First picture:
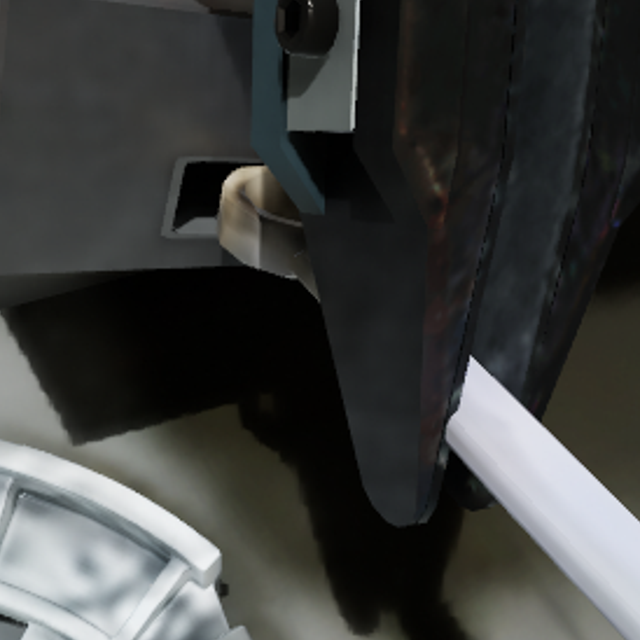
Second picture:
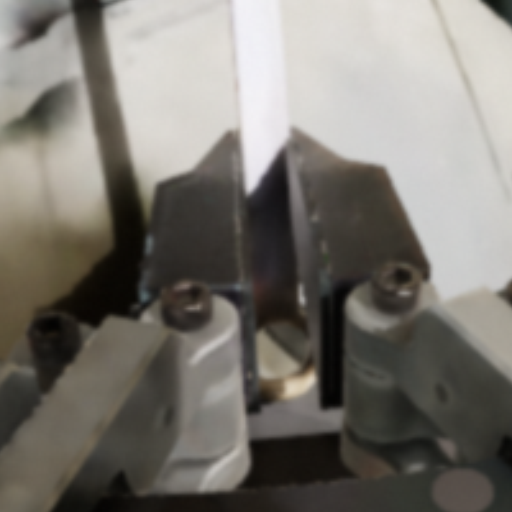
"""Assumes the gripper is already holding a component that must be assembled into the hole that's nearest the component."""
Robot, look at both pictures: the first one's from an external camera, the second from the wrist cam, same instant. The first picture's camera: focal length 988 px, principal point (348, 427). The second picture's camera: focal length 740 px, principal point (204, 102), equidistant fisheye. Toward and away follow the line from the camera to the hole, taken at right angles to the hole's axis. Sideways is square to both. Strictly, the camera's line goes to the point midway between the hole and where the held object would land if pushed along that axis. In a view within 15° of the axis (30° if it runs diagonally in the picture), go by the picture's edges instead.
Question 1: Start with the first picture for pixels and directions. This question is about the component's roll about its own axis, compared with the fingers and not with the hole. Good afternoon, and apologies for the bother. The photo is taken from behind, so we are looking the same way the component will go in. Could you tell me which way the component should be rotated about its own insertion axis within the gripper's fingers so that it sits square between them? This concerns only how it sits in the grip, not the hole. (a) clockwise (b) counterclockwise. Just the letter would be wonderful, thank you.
a

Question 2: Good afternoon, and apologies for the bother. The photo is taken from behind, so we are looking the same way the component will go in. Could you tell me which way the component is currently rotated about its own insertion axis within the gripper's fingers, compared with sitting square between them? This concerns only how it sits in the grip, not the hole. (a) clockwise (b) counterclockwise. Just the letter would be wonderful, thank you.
b

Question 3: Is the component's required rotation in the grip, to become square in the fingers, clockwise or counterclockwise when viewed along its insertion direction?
Clockwise

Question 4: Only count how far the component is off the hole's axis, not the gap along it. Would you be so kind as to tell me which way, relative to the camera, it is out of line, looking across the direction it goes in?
Toward the camera

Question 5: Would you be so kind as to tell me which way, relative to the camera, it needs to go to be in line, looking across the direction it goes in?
Away from the camera

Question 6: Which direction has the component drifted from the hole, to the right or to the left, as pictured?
It has drifted to the right.

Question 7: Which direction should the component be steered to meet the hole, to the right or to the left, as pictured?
It should be steered to the left.

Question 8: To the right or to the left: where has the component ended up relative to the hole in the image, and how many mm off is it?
To the right, 1.5 mm

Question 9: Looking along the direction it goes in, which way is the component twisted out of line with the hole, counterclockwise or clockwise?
It's twisted 3° counterclockwise out of line.
